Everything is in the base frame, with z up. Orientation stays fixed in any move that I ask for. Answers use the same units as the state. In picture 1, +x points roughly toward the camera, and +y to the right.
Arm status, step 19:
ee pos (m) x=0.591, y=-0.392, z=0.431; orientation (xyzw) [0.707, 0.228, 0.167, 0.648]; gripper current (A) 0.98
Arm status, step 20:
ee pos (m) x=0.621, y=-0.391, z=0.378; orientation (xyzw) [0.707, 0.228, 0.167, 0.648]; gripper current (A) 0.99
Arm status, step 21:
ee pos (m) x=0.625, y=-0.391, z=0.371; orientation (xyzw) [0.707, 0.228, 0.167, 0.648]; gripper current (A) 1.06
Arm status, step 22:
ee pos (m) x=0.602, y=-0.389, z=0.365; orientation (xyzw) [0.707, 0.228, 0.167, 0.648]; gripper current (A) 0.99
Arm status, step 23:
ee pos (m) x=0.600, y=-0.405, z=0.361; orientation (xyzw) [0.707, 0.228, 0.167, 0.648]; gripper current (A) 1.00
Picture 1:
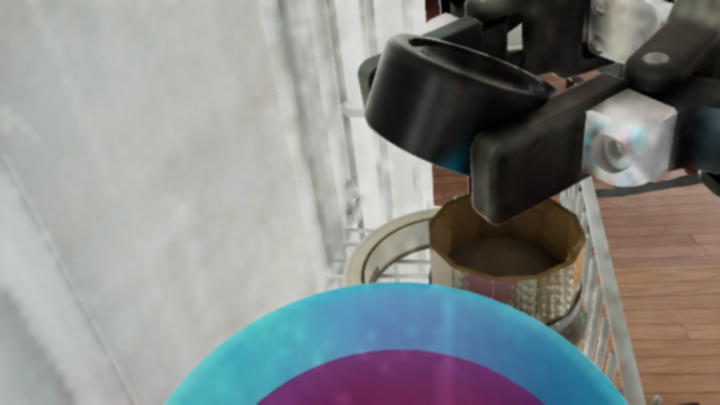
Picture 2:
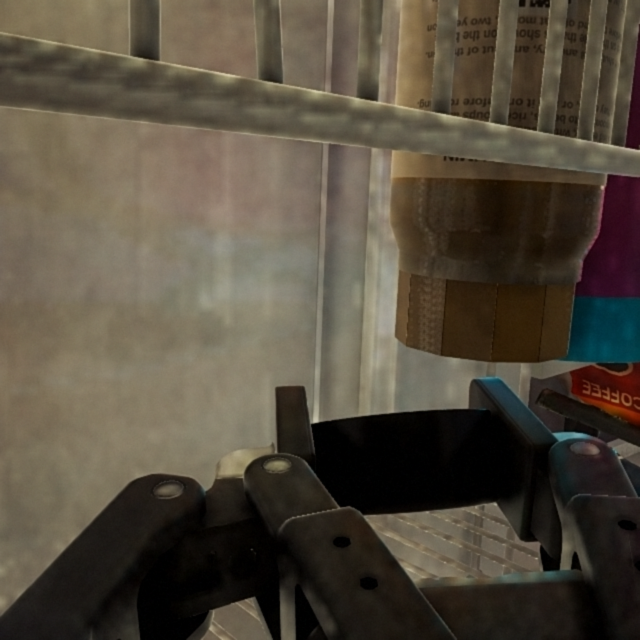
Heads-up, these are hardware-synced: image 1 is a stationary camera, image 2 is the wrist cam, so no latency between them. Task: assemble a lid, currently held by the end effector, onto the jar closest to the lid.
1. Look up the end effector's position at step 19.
x=0.591, y=-0.392, z=0.431

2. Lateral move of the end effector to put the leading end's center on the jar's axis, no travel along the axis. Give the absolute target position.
x=0.613, y=-0.392, z=0.361

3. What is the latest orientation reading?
[0.707, 0.228, 0.167, 0.648]

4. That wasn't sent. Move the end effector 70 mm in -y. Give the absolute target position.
x=0.600, y=-0.475, z=0.361
